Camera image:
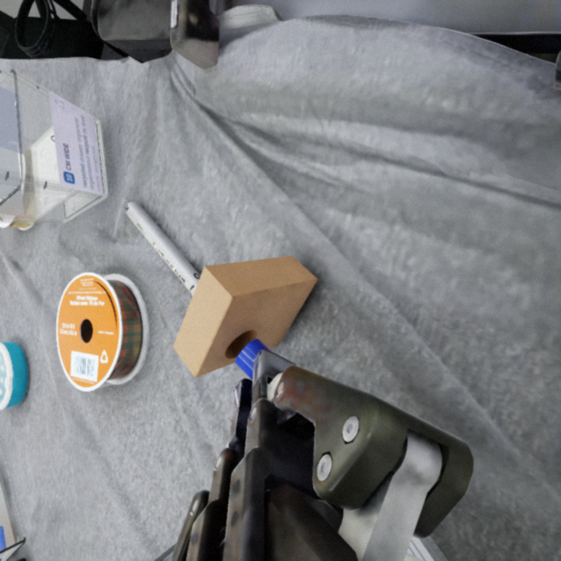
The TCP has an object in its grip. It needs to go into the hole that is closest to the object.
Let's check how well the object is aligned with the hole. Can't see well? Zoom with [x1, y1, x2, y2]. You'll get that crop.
[180, 280, 280, 380]
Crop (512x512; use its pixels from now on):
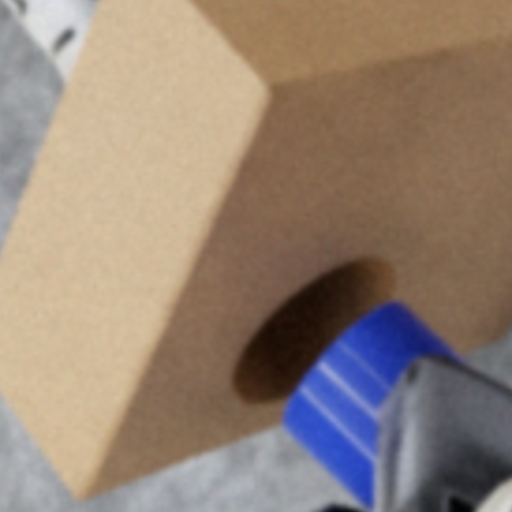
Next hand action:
Swing the object's rear end 6 degrees left and 8 degrees closer to the camera, pivoting on its leading end. Shift the object 7.4 mm farther from the camera. Then slide it straight in.
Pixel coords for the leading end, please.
[343, 364]
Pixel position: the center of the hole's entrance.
[316, 331]
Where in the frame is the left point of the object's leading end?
[282, 427]
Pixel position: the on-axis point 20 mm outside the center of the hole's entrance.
[434, 472]
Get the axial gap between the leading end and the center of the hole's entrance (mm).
7.8
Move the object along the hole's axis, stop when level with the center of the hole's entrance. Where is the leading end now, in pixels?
[296, 309]
